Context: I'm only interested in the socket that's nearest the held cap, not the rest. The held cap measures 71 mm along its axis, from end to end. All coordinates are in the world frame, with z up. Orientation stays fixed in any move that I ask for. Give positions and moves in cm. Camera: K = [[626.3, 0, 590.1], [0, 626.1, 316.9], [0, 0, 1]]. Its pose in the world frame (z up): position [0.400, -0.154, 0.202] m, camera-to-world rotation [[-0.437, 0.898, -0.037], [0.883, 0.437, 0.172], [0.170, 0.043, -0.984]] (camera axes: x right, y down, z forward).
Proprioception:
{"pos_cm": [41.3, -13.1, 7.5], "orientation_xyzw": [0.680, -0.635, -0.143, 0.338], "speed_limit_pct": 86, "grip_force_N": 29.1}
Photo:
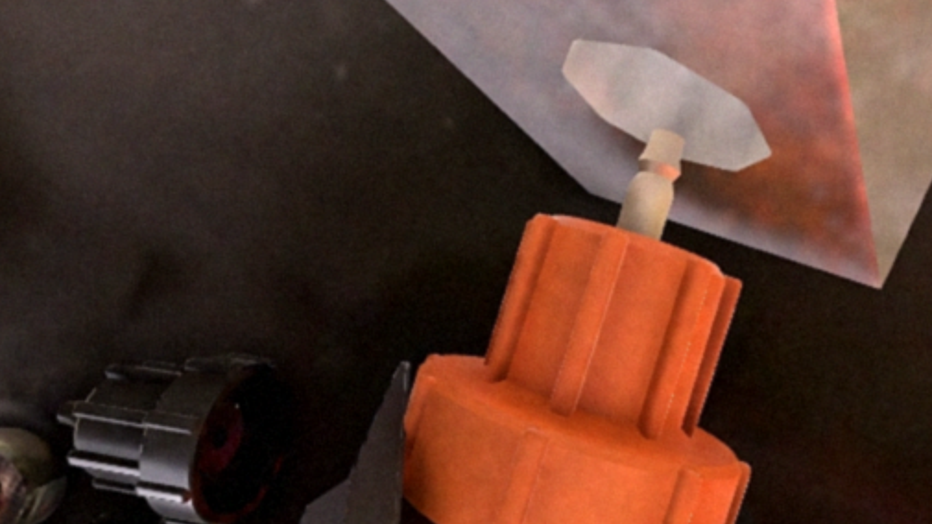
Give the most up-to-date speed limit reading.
86%
